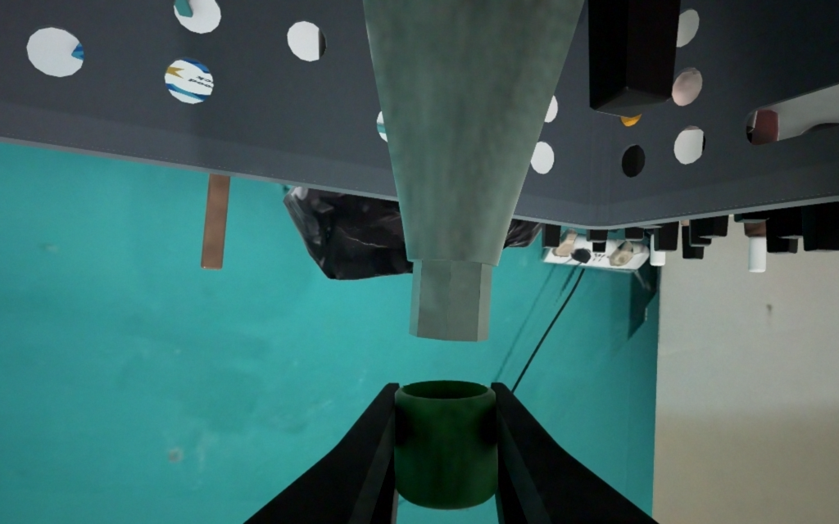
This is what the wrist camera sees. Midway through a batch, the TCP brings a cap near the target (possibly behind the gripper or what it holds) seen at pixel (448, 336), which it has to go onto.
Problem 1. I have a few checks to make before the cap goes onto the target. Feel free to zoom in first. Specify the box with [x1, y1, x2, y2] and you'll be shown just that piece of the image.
[310, 290, 540, 520]
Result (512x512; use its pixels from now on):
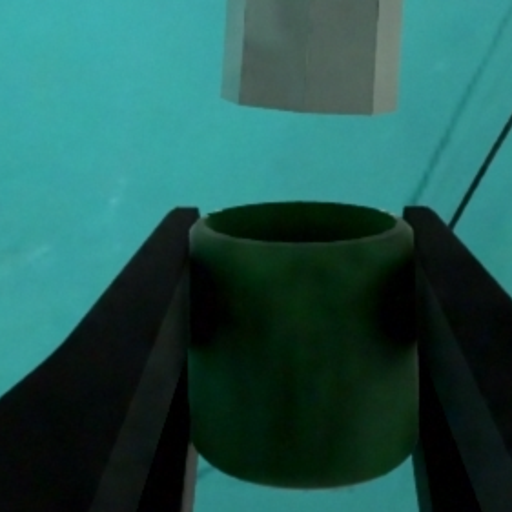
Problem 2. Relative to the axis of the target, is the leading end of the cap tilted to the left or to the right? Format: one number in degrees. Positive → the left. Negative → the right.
4
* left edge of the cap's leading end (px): (188, 219)
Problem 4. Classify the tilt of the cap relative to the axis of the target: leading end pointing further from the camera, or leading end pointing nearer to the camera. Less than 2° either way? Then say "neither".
neither
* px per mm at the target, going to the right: 9.8
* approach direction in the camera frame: [0.07, -1.00, 0.06]
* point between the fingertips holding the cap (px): (300, 249)
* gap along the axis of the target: 11.5 mm
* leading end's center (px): (300, 219)
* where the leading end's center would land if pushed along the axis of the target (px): (307, 105)
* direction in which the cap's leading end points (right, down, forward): [-0.01, -1.00, 0.06]
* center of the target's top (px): (308, 104)
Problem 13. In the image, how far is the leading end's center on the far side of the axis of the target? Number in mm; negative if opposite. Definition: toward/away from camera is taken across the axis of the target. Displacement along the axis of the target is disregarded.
-0.6
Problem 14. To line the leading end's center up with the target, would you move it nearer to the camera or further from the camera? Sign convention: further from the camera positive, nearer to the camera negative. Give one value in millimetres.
0.6
